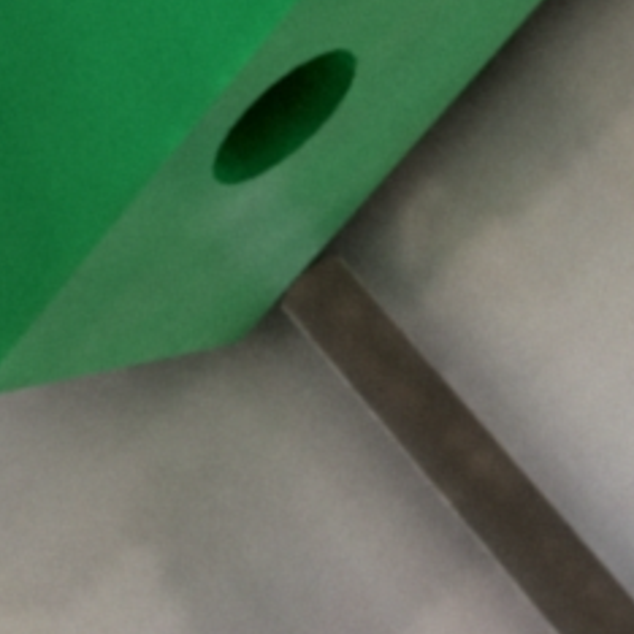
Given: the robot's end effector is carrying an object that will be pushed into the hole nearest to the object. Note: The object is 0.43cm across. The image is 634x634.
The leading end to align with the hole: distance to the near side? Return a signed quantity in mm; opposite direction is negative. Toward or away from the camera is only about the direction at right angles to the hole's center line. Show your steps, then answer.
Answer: Leading end at x=312, y=282, hole at x=285, y=118
Gap along the axis ≈ 6.1 mm
Pushed straight in, it lands at x=246, y=208
Its miss has a component of 39.9 px to the far side
Scale that way ≈ 5.98 px/mm
Offset = 39.9 / 5.98 = 6.7 mm
Answer: +6.7
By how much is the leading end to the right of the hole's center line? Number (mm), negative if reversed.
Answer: -5.1
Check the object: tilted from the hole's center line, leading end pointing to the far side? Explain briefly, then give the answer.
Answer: If it were straight, the object would be seen about 74° from end-on
It's seen about 70° from end-on
Its tail end leans 74 - 70 = 4° to the near side, so its leading end points to the far side
Answer: Yes
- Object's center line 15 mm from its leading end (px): x=480, y=480
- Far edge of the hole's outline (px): x=305, y=143
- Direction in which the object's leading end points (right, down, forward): [-0.62, -0.71, 0.34]
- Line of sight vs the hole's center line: 70 degrees
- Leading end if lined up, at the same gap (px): x=357, y=196
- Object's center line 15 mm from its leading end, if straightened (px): x=486, y=478
